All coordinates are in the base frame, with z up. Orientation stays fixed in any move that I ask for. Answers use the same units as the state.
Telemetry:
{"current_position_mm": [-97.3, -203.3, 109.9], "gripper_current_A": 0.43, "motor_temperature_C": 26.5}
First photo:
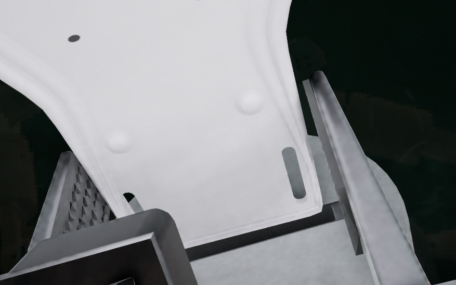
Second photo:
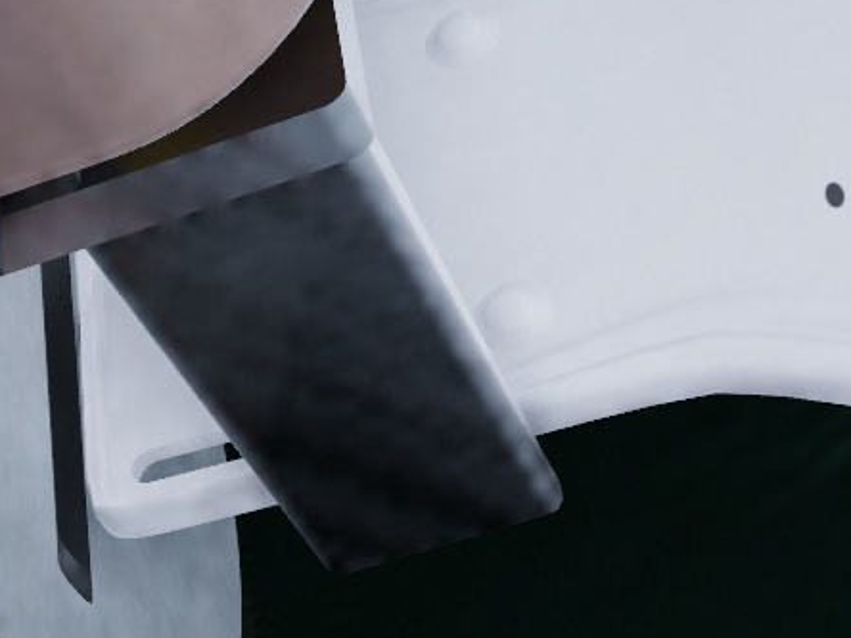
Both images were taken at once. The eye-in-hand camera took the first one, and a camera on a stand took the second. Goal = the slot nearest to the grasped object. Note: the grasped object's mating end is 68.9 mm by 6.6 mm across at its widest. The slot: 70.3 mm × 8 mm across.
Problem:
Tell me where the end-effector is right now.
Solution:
[-97.3, -203.3, 109.9]
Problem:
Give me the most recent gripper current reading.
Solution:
0.43 A
